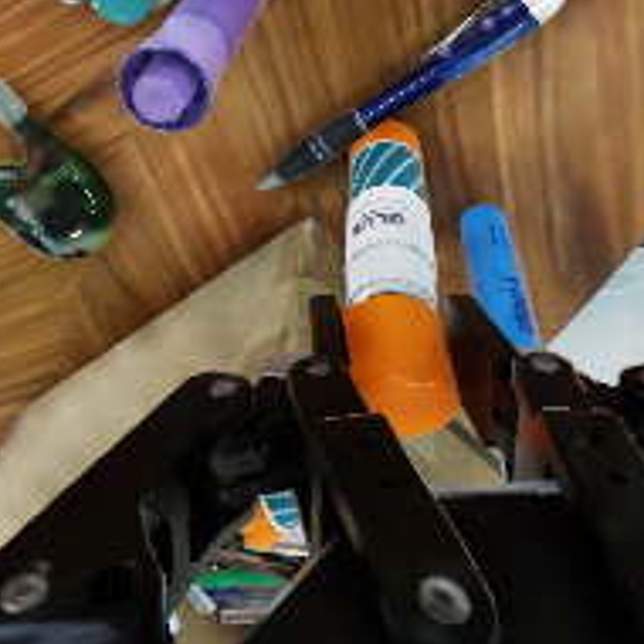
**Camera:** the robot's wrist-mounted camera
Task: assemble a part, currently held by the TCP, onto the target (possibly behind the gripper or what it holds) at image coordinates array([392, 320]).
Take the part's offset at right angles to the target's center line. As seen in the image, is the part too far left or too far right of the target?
Too far left
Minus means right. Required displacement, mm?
-1.7 mm
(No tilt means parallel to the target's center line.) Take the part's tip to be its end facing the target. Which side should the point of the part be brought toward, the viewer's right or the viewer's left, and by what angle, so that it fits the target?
The viewer's right, 7°
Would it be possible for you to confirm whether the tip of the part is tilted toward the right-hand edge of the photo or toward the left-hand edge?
It is tilted toward the left-hand edge.
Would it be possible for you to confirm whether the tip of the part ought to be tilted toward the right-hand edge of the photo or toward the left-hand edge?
It ought to be tilted toward the right-hand edge.
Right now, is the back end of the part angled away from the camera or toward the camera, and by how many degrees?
Away from the camera, 10 degrees
